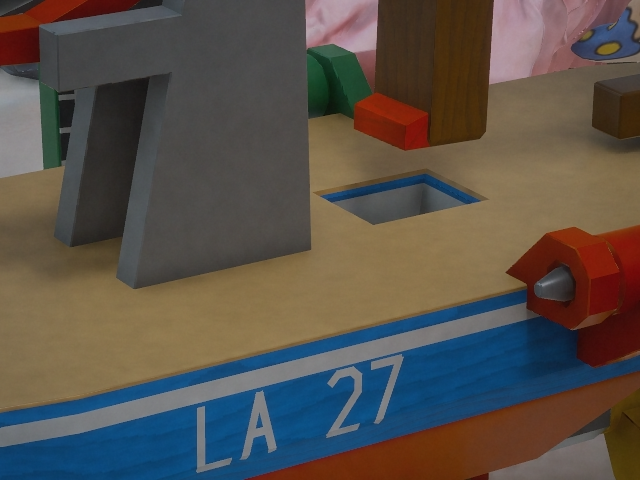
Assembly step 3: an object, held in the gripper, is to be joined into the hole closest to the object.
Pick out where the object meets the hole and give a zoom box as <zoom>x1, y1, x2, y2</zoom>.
<zoom>290, 0, 630, 340</zoom>
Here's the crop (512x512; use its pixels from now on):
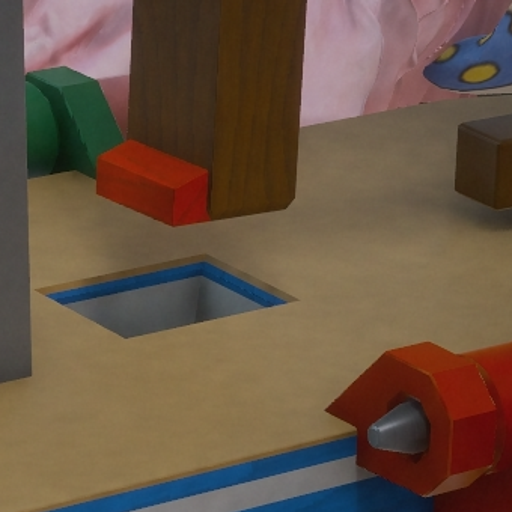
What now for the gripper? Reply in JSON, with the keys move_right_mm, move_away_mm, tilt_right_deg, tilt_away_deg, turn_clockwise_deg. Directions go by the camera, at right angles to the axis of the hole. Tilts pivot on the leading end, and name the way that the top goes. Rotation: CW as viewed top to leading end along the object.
{"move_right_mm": -3.4, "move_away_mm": 0.4, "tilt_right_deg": -1, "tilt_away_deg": -3, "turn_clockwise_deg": 1}
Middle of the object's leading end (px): (192, 202)
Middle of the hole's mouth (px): (166, 294)
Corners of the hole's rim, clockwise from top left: (36, 289), (205, 254), (298, 300), (126, 338)
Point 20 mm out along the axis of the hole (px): (170, 169)
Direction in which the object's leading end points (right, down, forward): [-0.04, 0.95, 0.31]
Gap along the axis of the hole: 15 mm
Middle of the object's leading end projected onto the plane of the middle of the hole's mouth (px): (189, 296)
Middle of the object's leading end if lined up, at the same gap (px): (169, 200)
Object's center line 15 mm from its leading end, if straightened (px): (194, 106)
